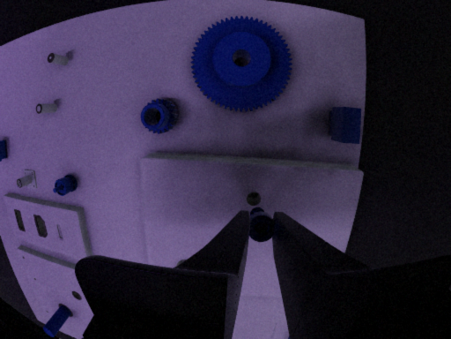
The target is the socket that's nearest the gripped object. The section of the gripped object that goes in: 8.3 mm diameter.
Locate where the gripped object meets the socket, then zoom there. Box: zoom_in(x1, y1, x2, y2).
zoom_in(220, 160, 320, 260)
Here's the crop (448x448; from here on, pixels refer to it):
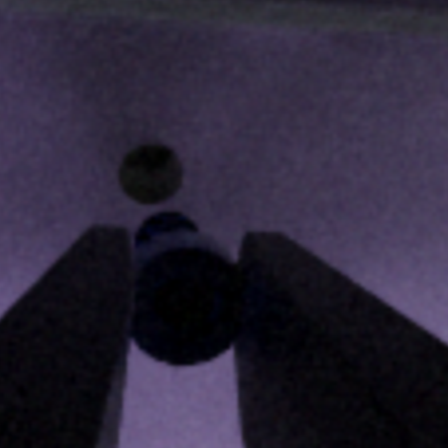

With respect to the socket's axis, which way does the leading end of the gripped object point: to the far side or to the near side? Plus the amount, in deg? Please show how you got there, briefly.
If it were straight, the gripped object would be seen about 25° from end-on
It's seen about 14° from end-on
Its tail end leans 25 - 14 = 11° to the near side, so its leading end points to the far side
=> far side, 11°

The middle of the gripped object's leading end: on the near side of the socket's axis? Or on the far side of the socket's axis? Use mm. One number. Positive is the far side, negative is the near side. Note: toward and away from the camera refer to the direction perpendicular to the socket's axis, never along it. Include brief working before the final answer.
Leading end at (167, 241), socket at (151, 174)
Gap along the axis ≈ 17.4 mm
Pushed straight in, it lands at (157, 191)
Its miss has a component of 17.8 px to the far side
Scale that way ≈ 6.52 px/mm
Offset = 17.8 / 6.52 = 2.7 mm
=> +2.7

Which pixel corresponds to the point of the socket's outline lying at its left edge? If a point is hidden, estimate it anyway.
(119, 180)

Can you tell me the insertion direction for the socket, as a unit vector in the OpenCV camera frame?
[0.05, -0.23, 0.97]

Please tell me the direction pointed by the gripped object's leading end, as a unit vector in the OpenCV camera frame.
[0.08, -0.06, 1.00]

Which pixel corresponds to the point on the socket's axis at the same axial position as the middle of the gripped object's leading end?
(160, 222)

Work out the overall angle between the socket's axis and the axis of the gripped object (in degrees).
10°
